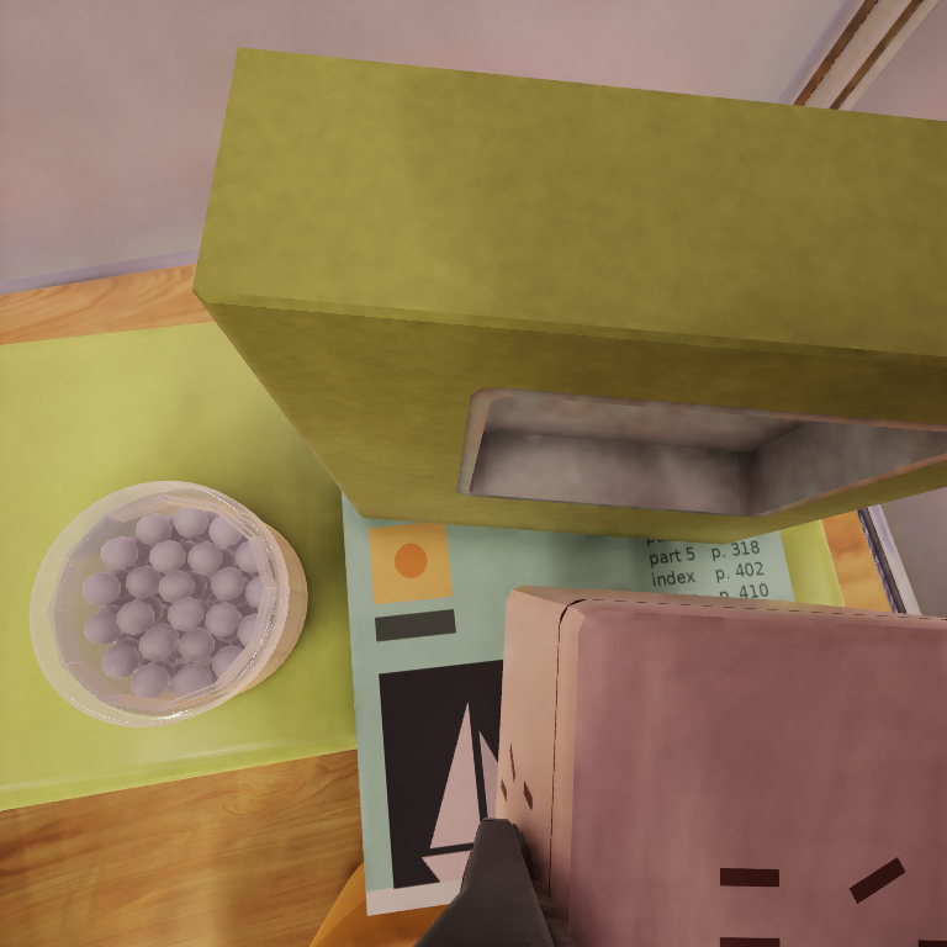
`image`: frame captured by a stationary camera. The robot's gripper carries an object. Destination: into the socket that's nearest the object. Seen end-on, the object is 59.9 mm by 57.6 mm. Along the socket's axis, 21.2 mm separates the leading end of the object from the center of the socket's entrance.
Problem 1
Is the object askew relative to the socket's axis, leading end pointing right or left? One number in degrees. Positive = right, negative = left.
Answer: 1
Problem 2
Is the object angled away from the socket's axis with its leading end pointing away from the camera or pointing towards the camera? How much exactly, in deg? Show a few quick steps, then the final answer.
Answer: If it were straight, the object would be seen about 87° from end-on
It's seen about 92° from end-on
Its rear end leans 92 - 87 = 5° away from the camera, so its leading end points towards the camera
Answer: 5 degrees towards
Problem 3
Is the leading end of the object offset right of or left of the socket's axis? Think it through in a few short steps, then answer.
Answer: Leading end at (709, 600), socket at (661, 472)
Gap along the axis ≈ 21.2 mm
Pushed straight in, it lands at (706, 474)
Its miss has a component of 45.2 px right
Scale that way ≈ 6.11 px/mm
Offset = 45.2 / 6.11 = 7.4 mm
Answer: Right
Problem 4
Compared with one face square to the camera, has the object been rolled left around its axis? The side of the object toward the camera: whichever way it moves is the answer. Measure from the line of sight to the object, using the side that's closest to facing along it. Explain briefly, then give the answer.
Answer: Across its leading end, its midline runs from (533, 589) to (877, 609)
Square to the camera, that would run from (536, 587) to (921, 615)
So it's rolled about 26° right
Answer: No
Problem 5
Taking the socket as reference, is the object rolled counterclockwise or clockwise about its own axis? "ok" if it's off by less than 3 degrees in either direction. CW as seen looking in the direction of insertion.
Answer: ok
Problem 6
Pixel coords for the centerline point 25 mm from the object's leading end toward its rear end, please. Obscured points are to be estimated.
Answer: (708, 760)
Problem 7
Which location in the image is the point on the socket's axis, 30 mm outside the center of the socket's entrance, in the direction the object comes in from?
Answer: (662, 652)
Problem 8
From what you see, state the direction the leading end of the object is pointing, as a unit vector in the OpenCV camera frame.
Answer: [0.06, -0.99, 0.15]
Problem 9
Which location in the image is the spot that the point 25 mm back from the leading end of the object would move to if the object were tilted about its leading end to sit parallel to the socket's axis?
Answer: (712, 764)
